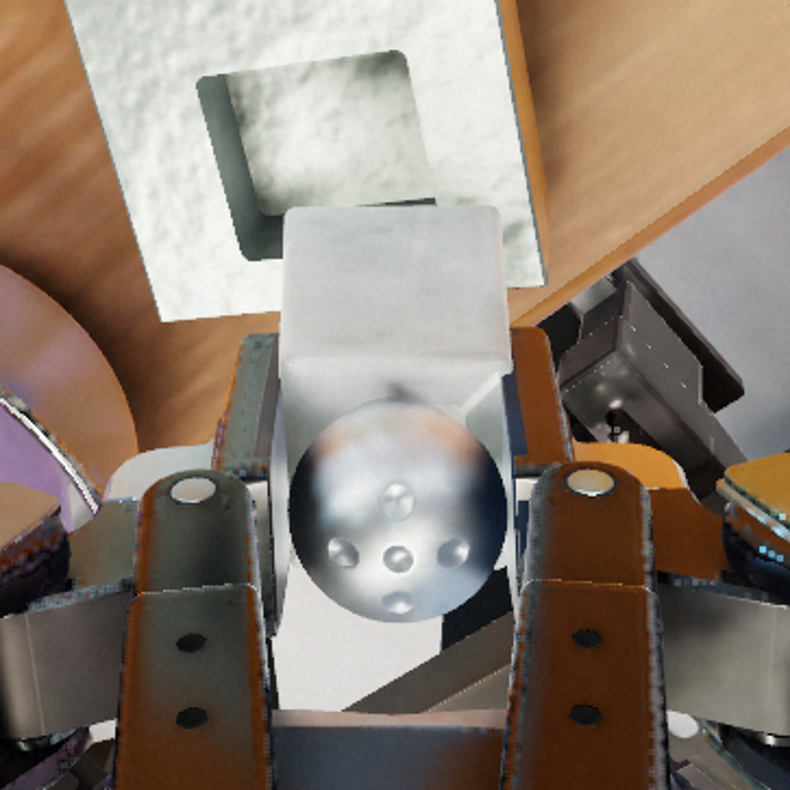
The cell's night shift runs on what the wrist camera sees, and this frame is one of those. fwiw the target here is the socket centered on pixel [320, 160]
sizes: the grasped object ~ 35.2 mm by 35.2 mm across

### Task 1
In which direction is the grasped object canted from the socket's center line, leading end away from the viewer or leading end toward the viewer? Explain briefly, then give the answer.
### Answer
Leading end at [393, 306]
50 mm back along its center line: [396, 442]
If it were straight, that would be at [351, 513]
The difference has a component of 72.4 px toward the viewer
At about 5.95 px/mm, that's 72.4 / 5.95 = 12.2 mm
Its back end leans asin(12.2 / 50) = 14° that way, so its leading end points away from the viewer
Final answer: away
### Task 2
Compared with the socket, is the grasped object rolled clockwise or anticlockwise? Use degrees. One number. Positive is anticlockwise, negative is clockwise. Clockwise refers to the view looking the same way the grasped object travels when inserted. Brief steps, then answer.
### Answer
Across its leading end, its midline runs from [287, 307] to [499, 306]
Matched to the socket, that would run from [289, 324] to [498, 289]
So it's rolled about 10° clockwise
Final answer: -10
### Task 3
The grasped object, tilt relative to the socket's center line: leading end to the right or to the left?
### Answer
left
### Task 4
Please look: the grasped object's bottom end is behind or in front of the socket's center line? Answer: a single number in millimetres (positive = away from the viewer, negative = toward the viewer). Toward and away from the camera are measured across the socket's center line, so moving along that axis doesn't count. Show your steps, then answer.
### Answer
Leading end at [393, 306], socket at [320, 160]
Gap along the axis ≈ 11.1 mm
Pushed straight in, it lands at [400, 271]
Its miss has a component of 85.7 px away from the viewer
Scale that way ≈ 5.05 px/mm
Offset = 85.7 / 5.05 = 17.0 mm
Final answer: 17.0
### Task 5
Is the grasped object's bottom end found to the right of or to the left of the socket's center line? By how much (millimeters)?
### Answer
right, 18.2 mm
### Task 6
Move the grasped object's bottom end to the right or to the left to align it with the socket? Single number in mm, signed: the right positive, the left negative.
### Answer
-18.2
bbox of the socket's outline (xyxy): [193, 48, 444, 262]
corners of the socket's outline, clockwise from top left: [193, 77], [404, 48], [444, 241], [243, 262]
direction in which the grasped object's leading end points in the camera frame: [0.05, -0.21, 0.98]
